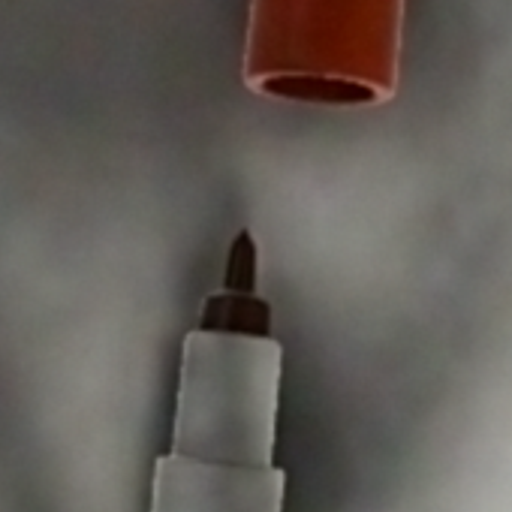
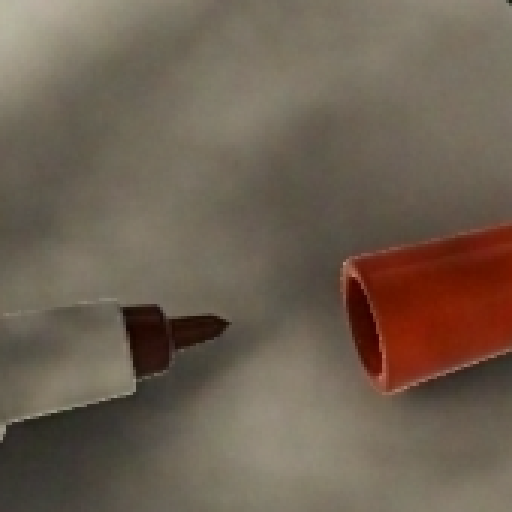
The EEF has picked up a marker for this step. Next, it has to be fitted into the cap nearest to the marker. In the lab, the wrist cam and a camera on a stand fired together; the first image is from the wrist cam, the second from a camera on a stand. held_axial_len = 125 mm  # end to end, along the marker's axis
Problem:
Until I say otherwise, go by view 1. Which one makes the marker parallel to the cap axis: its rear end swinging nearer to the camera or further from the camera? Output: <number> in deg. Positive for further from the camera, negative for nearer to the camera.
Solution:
+5

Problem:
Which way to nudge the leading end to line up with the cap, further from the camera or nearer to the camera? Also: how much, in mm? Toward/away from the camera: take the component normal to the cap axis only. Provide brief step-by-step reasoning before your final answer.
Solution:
View 1: leading end at (245, 227), cap at (318, 90)
View 2: leading end at (231, 323), cap at (363, 326)
Let g be the gap along the axis, d the offset away from view 1's camera, and s the offset to the right in view 1
s ≈ -6.5 mm
In view 1 it looks 14.1 mm out along the axis: 0.98 g + 0.19 d = 14.1
In view 2 it looks -4.6 mm across the axis (down is positive): 0.56 d + 0.83 s = -4.6
Solving: g = 14.1 mm, d = 1.4 mm
Answer: nearer, 1.4 mm
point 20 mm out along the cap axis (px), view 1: (297, 287)
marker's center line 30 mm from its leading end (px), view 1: (217, 497)
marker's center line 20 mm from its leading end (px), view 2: (52, 359)
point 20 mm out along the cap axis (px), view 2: (193, 374)
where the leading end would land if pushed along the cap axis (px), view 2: (345, 293)
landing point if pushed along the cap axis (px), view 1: (258, 87)
